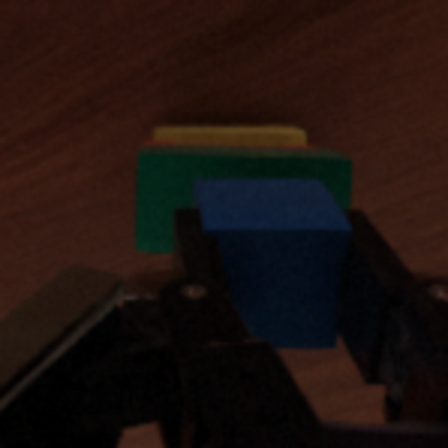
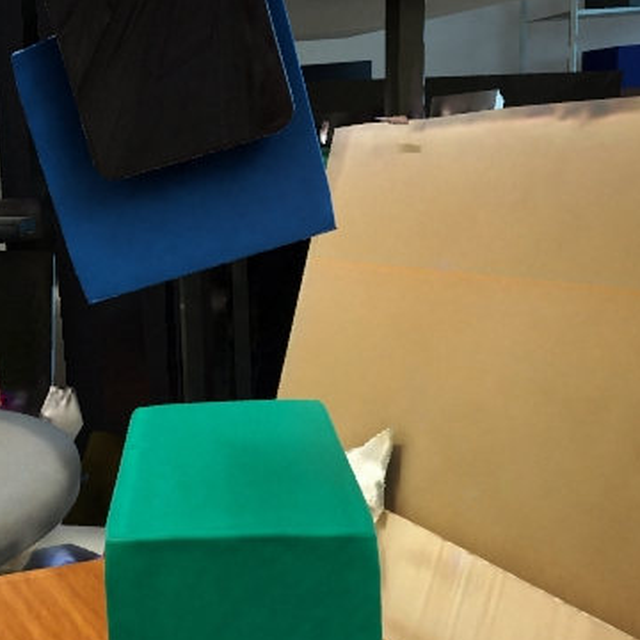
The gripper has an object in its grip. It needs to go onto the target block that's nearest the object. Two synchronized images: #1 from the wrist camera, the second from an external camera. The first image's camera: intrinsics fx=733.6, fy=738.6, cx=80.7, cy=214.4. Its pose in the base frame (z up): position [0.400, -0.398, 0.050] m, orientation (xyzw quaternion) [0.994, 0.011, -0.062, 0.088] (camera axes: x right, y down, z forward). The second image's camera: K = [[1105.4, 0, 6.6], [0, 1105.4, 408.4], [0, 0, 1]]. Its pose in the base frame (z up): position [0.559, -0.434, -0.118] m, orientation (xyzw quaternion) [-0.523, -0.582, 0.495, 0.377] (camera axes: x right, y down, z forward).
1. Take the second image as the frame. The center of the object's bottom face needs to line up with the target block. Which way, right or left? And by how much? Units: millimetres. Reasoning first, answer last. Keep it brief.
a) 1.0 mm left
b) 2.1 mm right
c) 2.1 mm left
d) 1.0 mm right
Leading end at [206, 245], target block at [231, 453]
Gap along the axis ≈ 26.9 mm
Pushed straight on, it lands at [214, 454]
Its miss has a component of 16.8 px left
Scale that way ≈ 7.91 px/mm
Offset = 16.8 / 7.91 = 2.1 mm
Answer: b
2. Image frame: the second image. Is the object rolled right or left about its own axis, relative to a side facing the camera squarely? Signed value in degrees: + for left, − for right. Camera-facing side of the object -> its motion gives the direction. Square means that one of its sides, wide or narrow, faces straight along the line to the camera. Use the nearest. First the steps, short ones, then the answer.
Across its leading end, its midline runs from [95, 279] to [323, 209]
Square to the camera, that would run from [95, 279] to [323, 208]
So it's rolled about 1° left
Answer: +1
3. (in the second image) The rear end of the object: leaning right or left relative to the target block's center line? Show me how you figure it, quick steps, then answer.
Leading end at [206, 245]
10 mm back along its center line: [183, 166]
If it were straight, that would be at [203, 162]
The difference has a component of 19.7 px left
At about 8.39 px/mm, that's 19.7 / 8.39 = 2.3 mm
Its rear end leans asin(2.3 / 10) = 13° that way, so its leading end points right
Answer: left
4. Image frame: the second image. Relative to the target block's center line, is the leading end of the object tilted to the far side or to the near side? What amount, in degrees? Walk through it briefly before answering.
If it were straight, the object would be seen about 85° from end-on
It's seen about 80° from end-on
Its rear end leans 85 - 80 = 5° to the near side, so its leading end points to the far side
Answer: far side, 5°
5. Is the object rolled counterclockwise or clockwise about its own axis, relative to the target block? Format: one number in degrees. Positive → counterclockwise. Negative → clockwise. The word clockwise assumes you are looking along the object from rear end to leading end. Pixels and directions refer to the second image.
0
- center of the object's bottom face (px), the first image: [251, 233]
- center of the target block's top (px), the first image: [241, 206]
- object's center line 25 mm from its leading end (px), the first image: [271, 283]
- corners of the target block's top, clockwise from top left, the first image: [136, 152], [355, 157], [347, 261], [134, 253]
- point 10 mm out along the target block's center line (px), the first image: [244, 212]
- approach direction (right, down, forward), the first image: [0.12, -0.17, 0.98]
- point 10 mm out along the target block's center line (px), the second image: [228, 377]
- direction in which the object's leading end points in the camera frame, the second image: [0.32, 0.91, 0.25]
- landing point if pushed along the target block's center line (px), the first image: [242, 214]
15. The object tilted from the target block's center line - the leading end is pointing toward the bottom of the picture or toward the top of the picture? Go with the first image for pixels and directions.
up
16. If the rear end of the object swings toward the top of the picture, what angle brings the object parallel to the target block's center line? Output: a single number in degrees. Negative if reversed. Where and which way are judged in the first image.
+14
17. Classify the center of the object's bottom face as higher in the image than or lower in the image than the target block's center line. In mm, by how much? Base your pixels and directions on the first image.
lower, 2.1 mm
